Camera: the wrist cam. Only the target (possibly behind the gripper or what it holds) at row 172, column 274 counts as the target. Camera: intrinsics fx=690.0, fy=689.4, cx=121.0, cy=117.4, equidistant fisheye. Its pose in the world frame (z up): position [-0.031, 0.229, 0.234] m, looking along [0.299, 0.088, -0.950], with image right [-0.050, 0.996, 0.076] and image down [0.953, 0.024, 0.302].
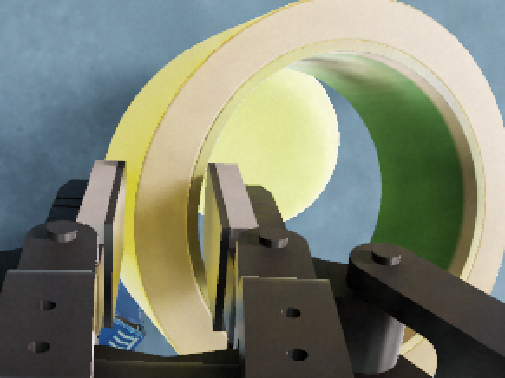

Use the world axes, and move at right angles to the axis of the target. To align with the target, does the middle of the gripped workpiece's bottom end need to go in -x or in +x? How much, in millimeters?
0 mm
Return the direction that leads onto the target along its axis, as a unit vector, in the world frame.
[0.00, 0.00, -1.00]
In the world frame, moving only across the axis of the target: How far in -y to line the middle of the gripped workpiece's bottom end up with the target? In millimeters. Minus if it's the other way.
-5
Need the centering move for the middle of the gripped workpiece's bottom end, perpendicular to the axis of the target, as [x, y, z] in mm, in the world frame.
[0.0, 5.3, 0.0]
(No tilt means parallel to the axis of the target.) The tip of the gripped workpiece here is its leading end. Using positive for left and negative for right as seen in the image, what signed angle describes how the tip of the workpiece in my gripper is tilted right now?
6°
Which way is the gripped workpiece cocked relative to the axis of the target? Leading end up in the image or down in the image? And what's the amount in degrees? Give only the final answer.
down, 18 degrees
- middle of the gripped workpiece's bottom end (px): (273, 193)
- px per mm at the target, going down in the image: 2.9
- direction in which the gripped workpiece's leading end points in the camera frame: [-0.17, 0.01, 0.98]
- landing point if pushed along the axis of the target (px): (258, 172)
